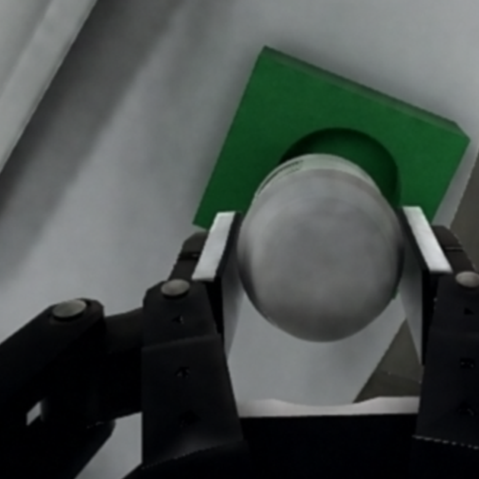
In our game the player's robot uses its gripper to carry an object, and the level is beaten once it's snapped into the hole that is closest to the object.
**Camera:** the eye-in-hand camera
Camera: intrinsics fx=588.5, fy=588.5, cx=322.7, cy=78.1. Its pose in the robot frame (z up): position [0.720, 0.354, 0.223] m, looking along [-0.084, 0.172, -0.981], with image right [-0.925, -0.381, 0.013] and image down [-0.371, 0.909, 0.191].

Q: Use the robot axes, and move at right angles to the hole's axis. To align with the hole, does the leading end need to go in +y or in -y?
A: -y
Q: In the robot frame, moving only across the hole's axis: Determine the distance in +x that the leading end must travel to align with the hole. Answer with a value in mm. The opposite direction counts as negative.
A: -5.6
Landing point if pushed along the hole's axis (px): (318, 194)
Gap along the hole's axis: 24.1 mm
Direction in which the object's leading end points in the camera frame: [-0.02, 0.11, 0.99]
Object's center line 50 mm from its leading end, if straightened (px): (319, 315)
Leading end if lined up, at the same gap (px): (339, 218)
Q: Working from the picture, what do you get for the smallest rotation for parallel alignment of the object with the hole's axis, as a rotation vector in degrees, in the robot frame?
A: [-16, -6, 0]
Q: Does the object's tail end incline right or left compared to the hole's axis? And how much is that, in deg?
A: Right, 1 deg
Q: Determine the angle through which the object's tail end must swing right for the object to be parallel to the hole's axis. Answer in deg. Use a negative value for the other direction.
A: -1
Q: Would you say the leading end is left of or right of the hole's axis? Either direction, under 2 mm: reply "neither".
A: Left
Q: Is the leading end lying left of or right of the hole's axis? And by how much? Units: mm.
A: Left, 6.8 mm
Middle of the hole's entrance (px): (337, 189)
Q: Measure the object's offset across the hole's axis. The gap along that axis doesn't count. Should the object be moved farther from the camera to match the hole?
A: No
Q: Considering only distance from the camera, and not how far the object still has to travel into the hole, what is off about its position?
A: It is too far from the camera
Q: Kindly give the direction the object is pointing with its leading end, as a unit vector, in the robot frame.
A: [-0.11, 0.28, -0.96]
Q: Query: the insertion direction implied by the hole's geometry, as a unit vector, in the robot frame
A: [0.00, 0.00, -1.00]
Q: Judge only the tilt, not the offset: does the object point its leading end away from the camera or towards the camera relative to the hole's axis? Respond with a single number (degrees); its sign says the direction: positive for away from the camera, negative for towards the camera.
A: 17
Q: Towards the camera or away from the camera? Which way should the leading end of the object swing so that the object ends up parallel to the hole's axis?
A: Towards
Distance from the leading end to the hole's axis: 6.9 mm
